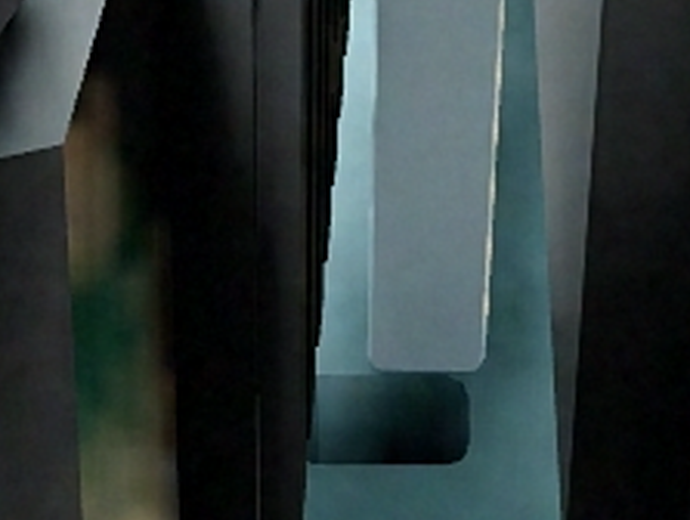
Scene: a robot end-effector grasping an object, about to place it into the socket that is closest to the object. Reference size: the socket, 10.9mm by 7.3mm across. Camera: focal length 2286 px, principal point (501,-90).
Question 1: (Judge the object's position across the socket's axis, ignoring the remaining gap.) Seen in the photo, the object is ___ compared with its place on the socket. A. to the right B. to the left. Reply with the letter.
A
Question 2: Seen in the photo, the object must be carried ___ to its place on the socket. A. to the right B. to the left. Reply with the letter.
B
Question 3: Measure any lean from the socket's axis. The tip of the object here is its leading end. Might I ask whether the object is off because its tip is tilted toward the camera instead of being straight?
Yes
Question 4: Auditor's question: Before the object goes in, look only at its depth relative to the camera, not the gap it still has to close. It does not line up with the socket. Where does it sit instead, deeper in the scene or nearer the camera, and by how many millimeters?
Deeper in the scene, 2 mm
